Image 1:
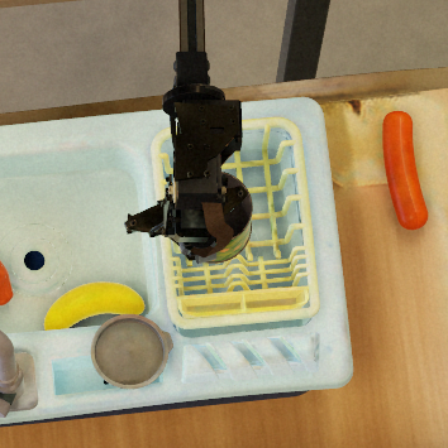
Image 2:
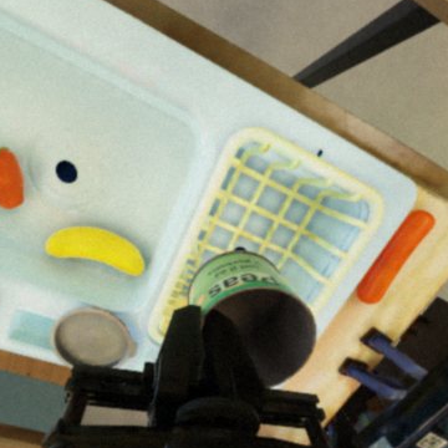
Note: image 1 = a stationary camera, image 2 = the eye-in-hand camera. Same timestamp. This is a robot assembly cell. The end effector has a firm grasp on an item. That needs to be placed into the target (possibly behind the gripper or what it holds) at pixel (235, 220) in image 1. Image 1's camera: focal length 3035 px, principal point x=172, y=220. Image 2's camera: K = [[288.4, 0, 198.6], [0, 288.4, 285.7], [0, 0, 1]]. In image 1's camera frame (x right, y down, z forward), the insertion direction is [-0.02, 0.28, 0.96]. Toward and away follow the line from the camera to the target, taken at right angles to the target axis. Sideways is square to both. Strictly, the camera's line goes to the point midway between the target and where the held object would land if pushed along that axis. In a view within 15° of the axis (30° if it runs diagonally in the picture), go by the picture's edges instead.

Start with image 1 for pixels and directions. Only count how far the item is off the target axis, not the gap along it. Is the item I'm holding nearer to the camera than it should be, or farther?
It's nearer than it should be.
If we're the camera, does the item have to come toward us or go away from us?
away from us
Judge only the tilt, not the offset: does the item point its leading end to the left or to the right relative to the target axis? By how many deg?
0°
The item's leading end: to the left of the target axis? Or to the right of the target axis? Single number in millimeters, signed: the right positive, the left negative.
-18.3
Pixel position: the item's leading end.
x=212, y=226
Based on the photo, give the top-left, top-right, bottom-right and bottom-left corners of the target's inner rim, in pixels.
x=157, y=135, x=291, y=122, x=313, y=307, x=177, y=320
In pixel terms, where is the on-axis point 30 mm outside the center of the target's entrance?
x=236, y=210
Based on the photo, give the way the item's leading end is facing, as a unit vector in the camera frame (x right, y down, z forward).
[-0.01, 0.29, 0.96]
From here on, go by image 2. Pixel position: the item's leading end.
x=235, y=297
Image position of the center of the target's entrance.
x=259, y=274
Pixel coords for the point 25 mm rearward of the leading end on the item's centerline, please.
x=243, y=314
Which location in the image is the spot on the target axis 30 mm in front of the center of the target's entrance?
x=270, y=291
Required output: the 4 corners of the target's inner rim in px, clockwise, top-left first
x=244, y=130, x=383, y=206, x=269, y=374, x=151, y=334
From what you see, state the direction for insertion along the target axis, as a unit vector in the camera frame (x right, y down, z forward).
[-0.07, -0.41, 0.91]
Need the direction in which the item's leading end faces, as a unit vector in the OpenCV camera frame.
[-0.06, -0.40, 0.91]
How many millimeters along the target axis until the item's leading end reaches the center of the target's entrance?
32.8 mm
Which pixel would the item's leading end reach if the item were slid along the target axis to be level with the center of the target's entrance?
x=228, y=278
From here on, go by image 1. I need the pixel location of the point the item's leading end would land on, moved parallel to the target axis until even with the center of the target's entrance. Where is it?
x=211, y=237
